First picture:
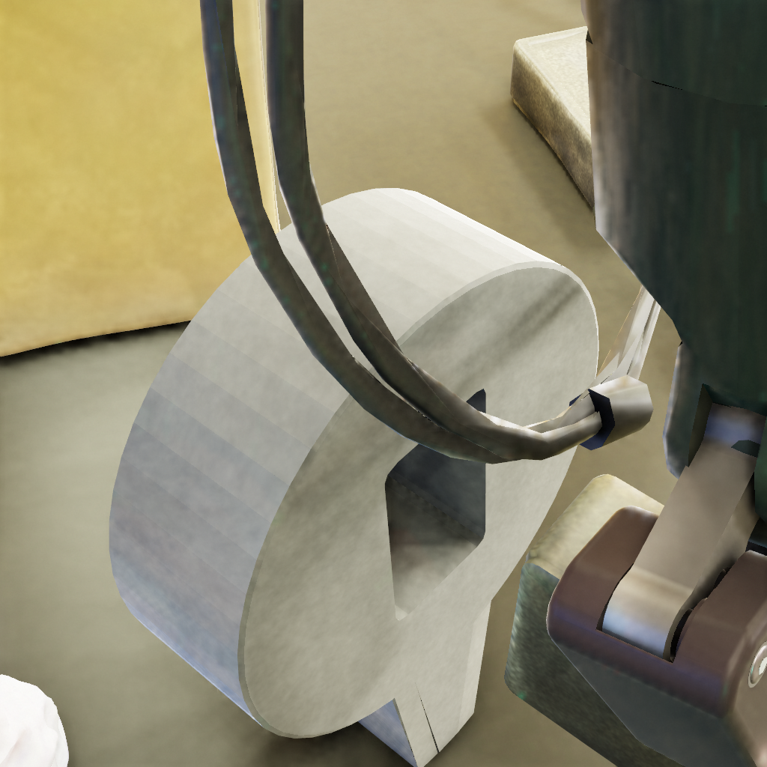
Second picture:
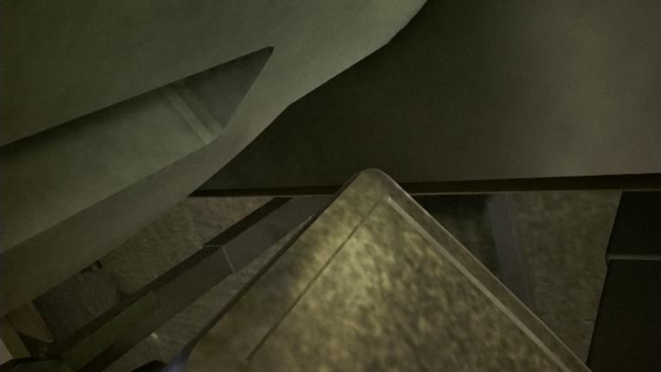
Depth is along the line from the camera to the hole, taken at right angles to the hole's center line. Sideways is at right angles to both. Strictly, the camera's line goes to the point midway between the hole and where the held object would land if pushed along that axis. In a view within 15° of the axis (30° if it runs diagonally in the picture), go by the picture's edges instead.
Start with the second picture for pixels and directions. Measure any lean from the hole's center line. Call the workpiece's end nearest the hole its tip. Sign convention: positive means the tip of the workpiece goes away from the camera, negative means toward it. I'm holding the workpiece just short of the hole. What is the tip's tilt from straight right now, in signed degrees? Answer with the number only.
2
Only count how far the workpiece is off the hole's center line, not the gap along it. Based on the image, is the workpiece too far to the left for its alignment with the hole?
No
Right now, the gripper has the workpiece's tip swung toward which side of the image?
Left
